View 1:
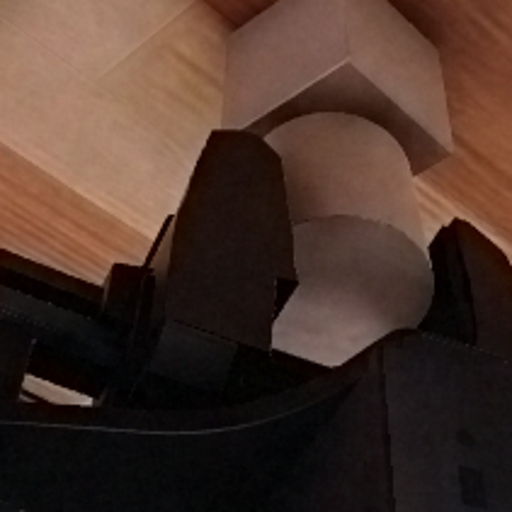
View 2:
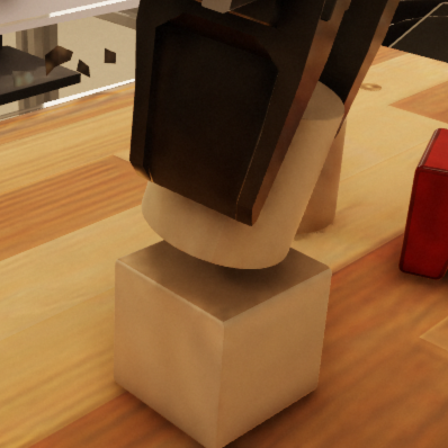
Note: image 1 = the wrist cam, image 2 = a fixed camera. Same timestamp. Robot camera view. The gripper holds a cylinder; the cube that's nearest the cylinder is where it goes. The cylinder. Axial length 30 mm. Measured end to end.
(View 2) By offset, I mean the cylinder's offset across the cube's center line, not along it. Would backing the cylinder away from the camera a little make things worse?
Yes

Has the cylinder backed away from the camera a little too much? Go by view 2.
Yes

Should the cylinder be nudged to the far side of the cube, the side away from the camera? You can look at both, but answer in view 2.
No

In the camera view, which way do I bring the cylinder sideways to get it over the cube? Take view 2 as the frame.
To the right

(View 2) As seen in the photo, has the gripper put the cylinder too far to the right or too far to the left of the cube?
It has put it too far to the left.

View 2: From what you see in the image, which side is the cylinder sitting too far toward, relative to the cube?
The left

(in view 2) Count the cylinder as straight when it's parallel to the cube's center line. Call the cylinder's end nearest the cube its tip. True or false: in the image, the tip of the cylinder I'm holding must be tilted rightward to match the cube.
True

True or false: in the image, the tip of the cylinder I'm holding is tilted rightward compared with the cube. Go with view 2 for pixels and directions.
False

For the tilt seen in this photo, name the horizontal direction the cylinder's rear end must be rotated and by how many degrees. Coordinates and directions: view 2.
Left, 14°
